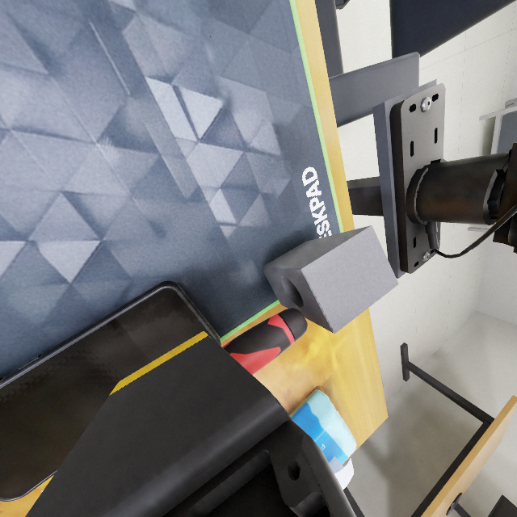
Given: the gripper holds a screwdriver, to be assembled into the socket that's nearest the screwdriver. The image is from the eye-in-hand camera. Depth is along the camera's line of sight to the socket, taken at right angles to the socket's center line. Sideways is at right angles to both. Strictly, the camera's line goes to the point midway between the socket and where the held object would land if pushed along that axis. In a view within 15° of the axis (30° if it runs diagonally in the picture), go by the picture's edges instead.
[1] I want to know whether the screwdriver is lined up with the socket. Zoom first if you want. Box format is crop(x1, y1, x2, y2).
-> crop(220, 190, 420, 390)
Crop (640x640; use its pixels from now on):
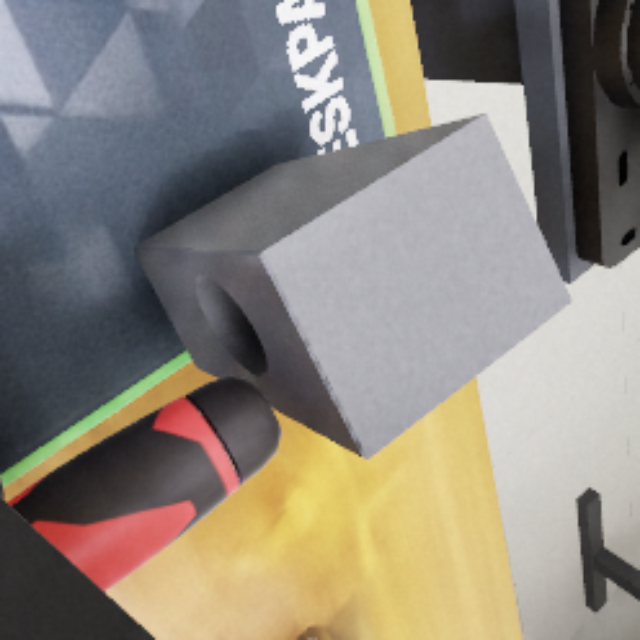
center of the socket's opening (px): (229, 325)
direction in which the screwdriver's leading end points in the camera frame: [0.86, -0.46, 0.23]
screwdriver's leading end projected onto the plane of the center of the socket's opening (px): (288, 387)
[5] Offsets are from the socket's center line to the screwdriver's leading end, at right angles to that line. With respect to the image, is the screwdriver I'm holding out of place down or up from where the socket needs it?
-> down
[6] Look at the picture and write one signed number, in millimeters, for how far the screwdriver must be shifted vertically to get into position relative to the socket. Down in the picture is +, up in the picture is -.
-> -16 mm
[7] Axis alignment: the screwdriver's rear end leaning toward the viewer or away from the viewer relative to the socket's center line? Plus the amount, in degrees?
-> away, 1°
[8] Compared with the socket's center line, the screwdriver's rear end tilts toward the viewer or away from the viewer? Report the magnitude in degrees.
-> away, 1°
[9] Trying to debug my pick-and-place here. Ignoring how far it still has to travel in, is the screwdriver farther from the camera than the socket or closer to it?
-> Closer
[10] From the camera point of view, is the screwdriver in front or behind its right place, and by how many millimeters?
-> In front, 8 mm
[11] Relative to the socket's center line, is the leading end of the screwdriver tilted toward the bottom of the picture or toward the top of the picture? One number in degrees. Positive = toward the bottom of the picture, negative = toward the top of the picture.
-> 1
